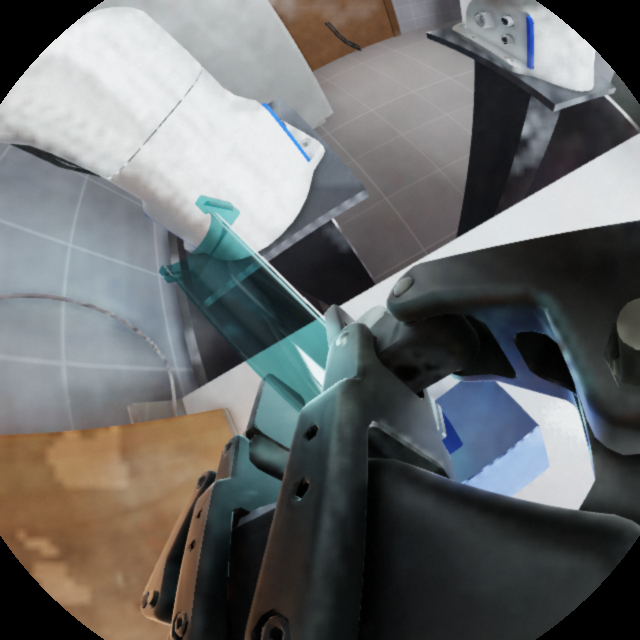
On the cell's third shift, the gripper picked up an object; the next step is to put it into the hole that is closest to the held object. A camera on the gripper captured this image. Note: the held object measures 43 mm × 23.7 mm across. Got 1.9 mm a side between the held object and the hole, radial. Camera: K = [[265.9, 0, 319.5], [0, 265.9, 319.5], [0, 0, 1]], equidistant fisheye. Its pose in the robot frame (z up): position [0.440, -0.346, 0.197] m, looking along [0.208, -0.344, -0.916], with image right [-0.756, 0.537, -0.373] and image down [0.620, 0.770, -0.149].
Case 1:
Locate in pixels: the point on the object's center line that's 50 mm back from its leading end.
[324, 371]
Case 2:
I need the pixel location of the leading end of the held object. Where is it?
[404, 446]
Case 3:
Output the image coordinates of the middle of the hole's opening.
[410, 453]
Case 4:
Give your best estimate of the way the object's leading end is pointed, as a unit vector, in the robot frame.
[-0.11, 0.94, -0.32]
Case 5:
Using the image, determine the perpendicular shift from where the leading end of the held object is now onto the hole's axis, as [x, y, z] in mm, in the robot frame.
[1.2, -1.2, -1.8]
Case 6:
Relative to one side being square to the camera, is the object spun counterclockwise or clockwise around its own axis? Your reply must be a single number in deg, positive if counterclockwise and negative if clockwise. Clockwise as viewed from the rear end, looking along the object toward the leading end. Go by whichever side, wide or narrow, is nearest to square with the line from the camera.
-28.3
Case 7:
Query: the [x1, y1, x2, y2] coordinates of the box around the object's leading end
[365, 405, 446, 484]
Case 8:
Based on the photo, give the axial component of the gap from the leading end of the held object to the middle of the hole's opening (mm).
8.8 mm
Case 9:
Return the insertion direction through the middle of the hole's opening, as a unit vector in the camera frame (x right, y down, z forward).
[0.65, 0.73, 0.21]
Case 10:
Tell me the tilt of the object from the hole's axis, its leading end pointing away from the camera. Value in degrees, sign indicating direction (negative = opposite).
-15.4
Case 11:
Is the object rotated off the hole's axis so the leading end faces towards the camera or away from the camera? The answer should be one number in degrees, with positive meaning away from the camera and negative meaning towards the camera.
-15.4
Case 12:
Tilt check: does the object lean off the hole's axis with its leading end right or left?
right
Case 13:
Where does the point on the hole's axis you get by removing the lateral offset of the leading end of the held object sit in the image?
[401, 444]
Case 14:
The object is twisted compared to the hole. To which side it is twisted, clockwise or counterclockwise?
Clockwise
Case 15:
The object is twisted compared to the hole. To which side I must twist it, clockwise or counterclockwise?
Counterclockwise
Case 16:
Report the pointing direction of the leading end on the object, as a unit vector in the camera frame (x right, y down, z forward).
[0.71, 0.70, -0.05]
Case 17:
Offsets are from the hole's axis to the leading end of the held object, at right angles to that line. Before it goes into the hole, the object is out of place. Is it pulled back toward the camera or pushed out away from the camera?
Pulled back
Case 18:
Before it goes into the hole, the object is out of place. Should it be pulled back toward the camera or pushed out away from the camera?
Pushed out
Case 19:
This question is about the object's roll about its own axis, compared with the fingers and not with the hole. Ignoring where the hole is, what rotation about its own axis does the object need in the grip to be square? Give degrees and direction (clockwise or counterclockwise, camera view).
8.6° counterclockwise
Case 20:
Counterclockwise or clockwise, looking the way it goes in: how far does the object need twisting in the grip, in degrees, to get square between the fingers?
counterclockwise, 8.6 degrees
